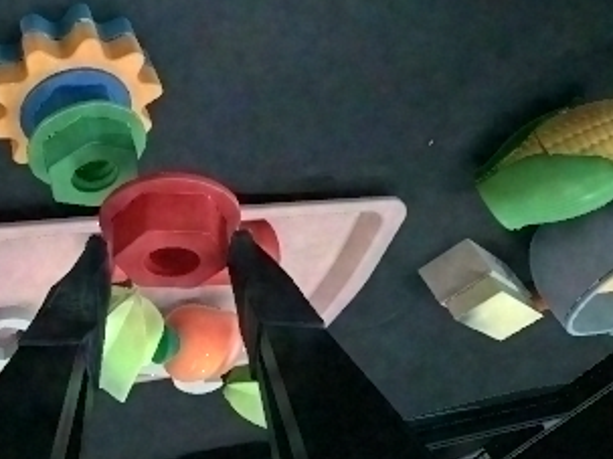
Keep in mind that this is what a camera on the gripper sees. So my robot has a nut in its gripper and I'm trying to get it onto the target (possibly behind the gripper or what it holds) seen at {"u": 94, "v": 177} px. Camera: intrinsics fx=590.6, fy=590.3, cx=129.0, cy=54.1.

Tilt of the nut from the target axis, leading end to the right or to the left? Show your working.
Leading end at [169, 214]
10 mm back along its center line: [171, 252]
If it were straight, that would be at [181, 250]
The difference has a component of 10.5 px to the left
At about 4.32 px/mm, that's 10.5 / 4.32 = 2.4 mm
Its rear end leans asin(2.4 / 10) = 14° that way, so its leading end points to the right
Answer: right
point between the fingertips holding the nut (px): [166, 235]
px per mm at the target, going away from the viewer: 2.4
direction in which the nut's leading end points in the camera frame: [0.00, -0.66, 0.75]

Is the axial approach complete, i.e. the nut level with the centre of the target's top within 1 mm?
no
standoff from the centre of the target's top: 19.8 mm
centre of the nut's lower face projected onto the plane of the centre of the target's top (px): [148, 155]
